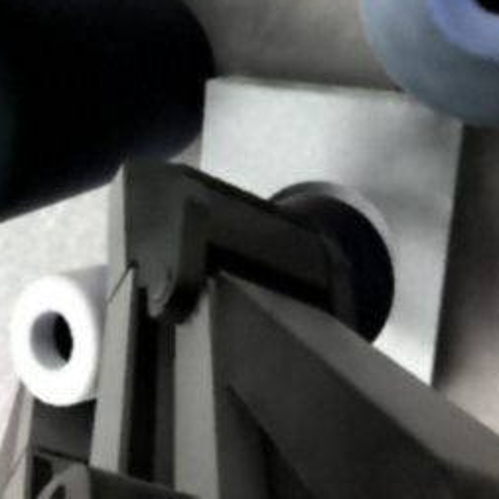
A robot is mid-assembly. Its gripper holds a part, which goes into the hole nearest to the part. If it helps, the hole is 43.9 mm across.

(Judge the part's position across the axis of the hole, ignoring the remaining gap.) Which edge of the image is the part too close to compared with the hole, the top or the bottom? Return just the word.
top
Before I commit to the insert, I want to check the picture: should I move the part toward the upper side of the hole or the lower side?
Move it toward the lower side in the picture.
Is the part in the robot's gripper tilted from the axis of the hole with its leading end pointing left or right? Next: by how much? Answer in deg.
right, 16°
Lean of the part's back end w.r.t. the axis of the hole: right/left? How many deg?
left, 16°
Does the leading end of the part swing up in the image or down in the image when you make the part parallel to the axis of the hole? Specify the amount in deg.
up, 10°
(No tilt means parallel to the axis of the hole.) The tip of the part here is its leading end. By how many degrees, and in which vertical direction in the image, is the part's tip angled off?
10° down
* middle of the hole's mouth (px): (319, 255)
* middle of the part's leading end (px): (318, 277)
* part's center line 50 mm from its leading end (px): (205, 304)
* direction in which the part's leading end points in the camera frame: [0.52, 0.05, 0.86]
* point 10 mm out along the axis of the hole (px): (312, 265)
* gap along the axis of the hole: 24.2 mm
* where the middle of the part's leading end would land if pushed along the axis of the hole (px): (335, 250)
